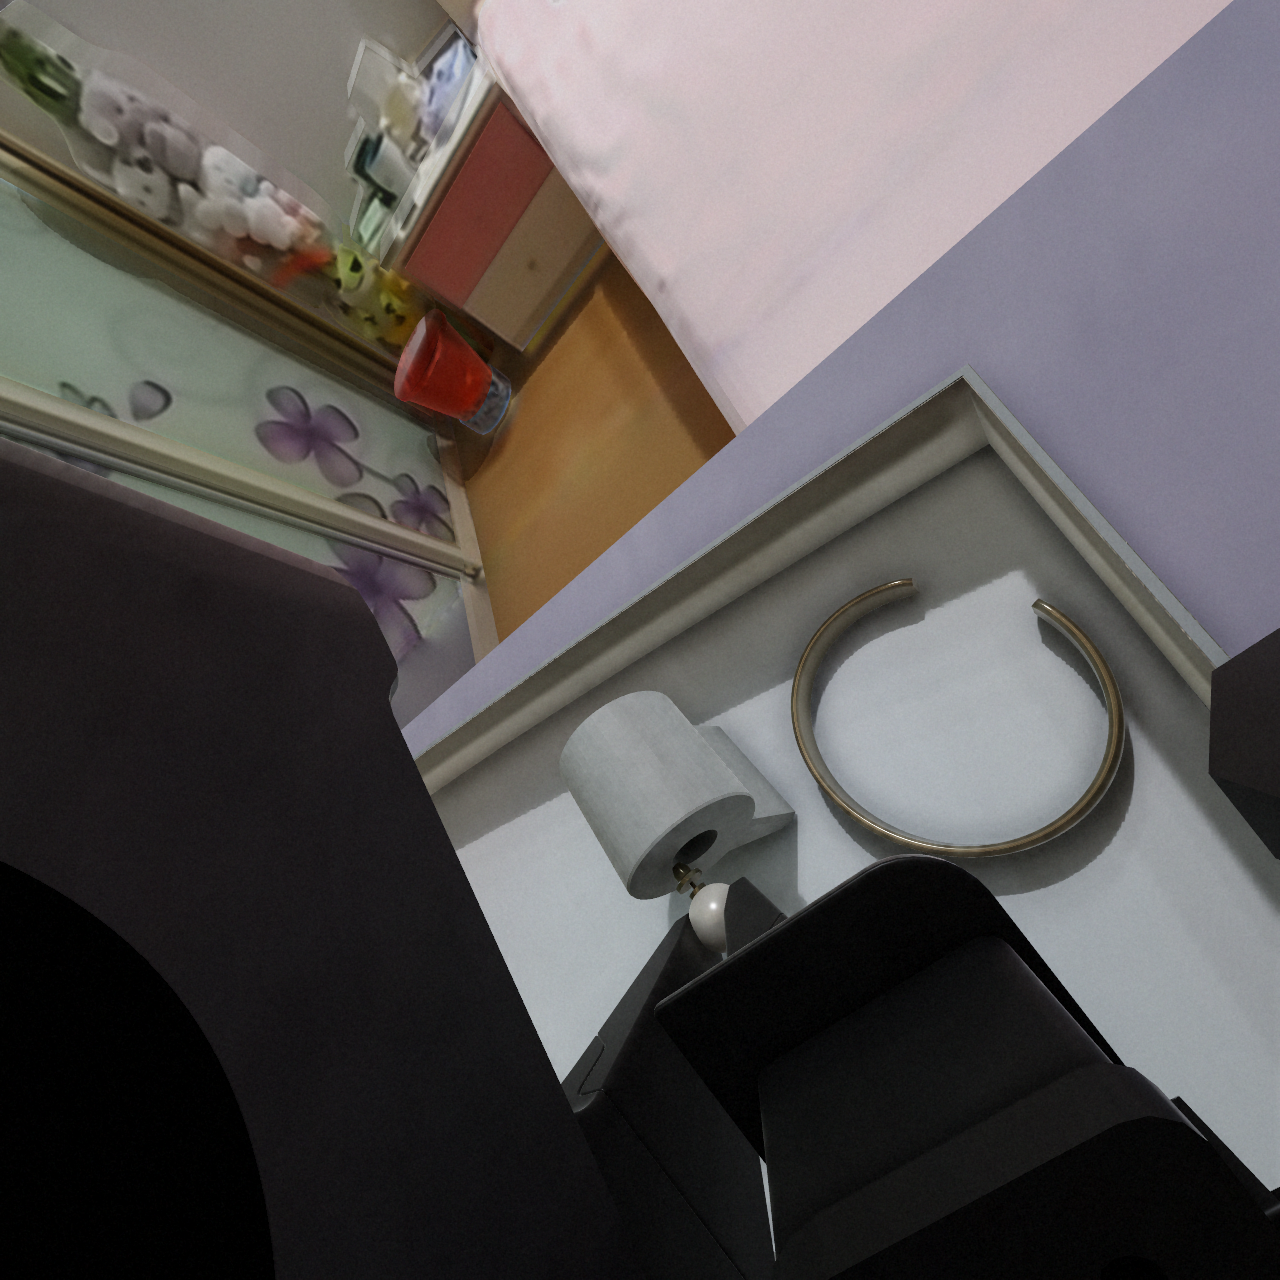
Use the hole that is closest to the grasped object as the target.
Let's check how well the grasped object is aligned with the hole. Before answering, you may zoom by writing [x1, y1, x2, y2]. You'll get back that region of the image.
[600, 810, 750, 960]
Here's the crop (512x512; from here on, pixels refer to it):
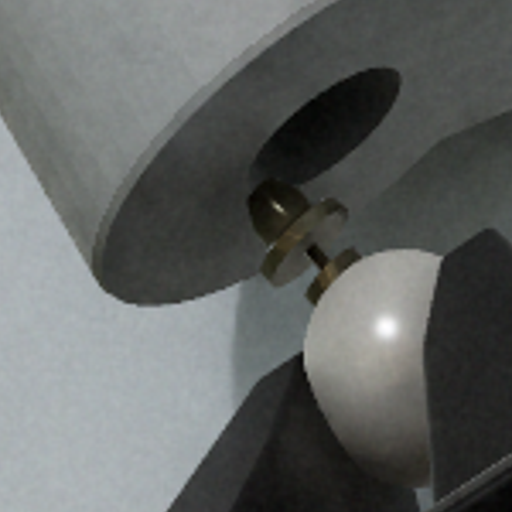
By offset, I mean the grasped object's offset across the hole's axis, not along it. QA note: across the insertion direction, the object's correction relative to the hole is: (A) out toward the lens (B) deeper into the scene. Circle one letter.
B
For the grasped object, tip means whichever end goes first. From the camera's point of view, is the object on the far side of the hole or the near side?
The near side
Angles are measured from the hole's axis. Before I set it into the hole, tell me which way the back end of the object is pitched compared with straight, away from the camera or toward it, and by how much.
Away from the camera by 4°
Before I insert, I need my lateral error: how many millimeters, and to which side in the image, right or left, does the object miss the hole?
5.7 mm, left
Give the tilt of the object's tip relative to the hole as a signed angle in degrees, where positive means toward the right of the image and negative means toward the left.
-7°
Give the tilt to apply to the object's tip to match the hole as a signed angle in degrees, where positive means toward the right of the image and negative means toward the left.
+7°
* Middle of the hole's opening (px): (325, 132)
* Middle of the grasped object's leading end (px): (258, 188)
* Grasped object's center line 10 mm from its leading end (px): (364, 312)
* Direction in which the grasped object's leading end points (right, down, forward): [-0.63, -0.55, 0.56]
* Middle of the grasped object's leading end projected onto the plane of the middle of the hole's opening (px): (247, 171)
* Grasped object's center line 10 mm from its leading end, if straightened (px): (348, 323)
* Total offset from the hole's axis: 6.4 mm
